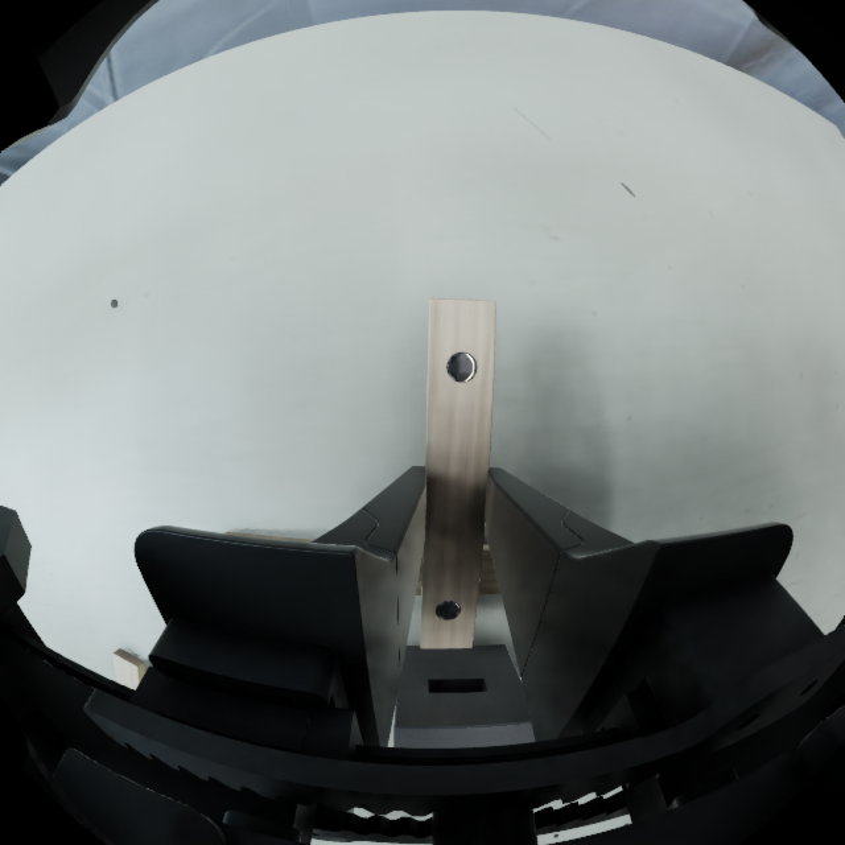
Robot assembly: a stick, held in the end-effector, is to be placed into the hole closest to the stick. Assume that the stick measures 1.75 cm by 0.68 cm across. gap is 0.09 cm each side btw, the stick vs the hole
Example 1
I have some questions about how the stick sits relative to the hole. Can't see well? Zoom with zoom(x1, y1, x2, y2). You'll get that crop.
zoom(280, 460, 560, 740)
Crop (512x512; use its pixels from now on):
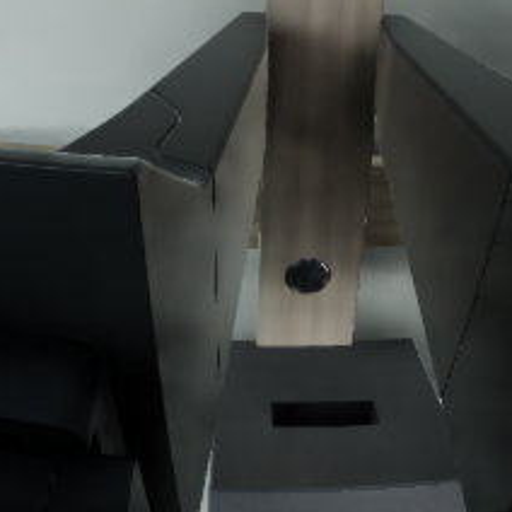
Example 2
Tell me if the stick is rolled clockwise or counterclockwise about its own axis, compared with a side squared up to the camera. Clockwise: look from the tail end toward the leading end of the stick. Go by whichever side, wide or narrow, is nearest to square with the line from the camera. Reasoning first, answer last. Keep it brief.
Across its leading end, its midline runs from [257, 335] to [350, 335]
Square to the camera, that would run from [257, 332] to [350, 337]
So it's rolled about 6° counterclockwise
Answer: counterclockwise
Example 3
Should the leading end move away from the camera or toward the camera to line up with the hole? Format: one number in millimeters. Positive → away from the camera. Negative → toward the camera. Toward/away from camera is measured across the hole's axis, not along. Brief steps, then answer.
Leading end at [303, 335], hole at [324, 414]
Gap along the axis ≈ 12.7 mm
Pushed straight in, it lands at [300, 389]
Its miss has a component of 23.5 px away from the camera
Scale that way ≈ 2.8 px/mm
Offset = 23.5 / 2.8 = 8.4 mm
Answer: -8.4
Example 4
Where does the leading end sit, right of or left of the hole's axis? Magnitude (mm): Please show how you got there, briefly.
Leading end at [303, 335], hole at [324, 414]
Gap along the axis ≈ 12.7 mm
Pushed straight in, it lands at [300, 389]
Its miss has a component of 25.1 px left
Scale that way ≈ 5.34 px/mm
Offset = 25.1 / 5.34 = 4.7 mm
Answer: left, 4.7 mm
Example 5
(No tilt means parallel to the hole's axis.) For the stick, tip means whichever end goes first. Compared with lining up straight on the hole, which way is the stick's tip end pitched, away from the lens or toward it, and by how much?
Away from the lens, 13°
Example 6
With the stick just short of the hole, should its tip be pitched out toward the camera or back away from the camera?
Out toward the camera
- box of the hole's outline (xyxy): [271, 400, 380, 427]
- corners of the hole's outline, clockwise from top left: [271, 402], [373, 400], [380, 424], [272, 427]
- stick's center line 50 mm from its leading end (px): [318, 97]
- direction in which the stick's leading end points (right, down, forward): [-0.02, 0.99, 0.17]
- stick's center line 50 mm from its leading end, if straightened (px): [314, 79]
